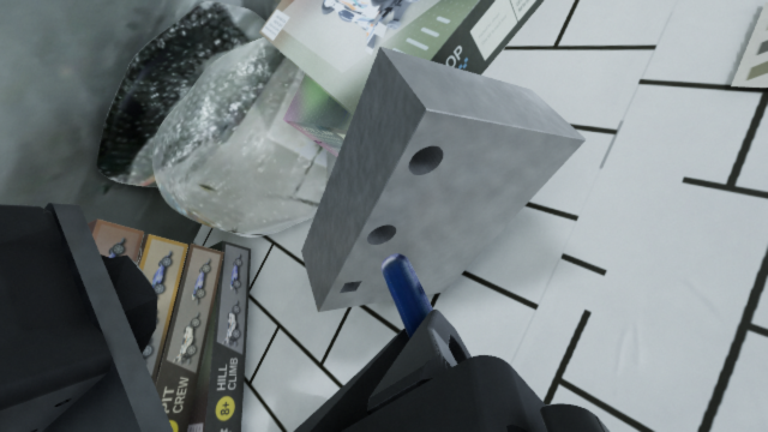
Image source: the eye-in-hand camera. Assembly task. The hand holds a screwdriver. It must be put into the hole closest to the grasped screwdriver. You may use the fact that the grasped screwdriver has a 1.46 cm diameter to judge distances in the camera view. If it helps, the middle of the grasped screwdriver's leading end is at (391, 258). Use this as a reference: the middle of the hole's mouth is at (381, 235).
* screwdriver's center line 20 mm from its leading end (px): (407, 293)
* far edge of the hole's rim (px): (385, 242)
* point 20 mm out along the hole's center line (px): (396, 267)
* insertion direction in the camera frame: [-0.35, -0.74, 0.57]
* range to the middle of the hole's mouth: 18.1 cm
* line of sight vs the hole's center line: 58 deg
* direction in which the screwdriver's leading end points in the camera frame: [-0.35, -0.73, 0.58]
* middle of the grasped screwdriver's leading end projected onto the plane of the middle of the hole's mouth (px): (380, 233)

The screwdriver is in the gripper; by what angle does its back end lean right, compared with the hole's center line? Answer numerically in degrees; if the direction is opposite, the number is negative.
0

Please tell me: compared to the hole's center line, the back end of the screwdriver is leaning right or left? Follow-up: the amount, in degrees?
0 deg

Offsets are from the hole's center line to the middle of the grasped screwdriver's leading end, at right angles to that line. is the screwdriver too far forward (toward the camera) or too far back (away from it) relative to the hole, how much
too far forward, 2.1 mm
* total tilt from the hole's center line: 1 deg
